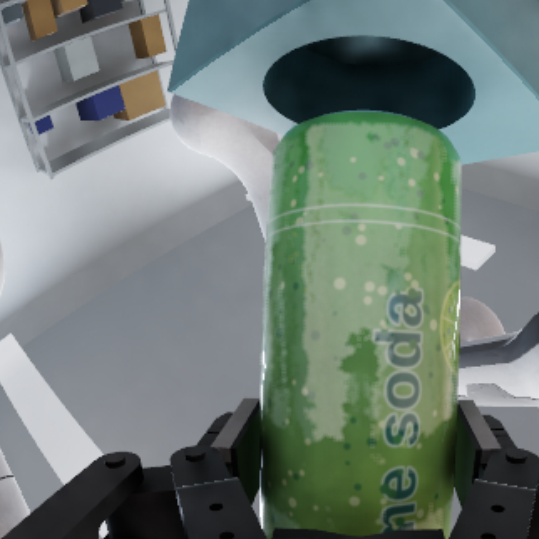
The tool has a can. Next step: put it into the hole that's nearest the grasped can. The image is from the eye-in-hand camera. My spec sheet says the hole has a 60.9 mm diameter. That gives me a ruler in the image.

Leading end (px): (367, 143)
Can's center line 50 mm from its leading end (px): (361, 306)
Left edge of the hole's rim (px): (264, 94)
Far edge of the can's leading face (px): (365, 171)
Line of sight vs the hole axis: 61 degrees
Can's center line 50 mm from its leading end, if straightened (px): (359, 306)
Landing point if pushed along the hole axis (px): (368, 113)
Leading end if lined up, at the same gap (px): (367, 127)

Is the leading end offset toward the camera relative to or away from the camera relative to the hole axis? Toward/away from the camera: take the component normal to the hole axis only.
Away
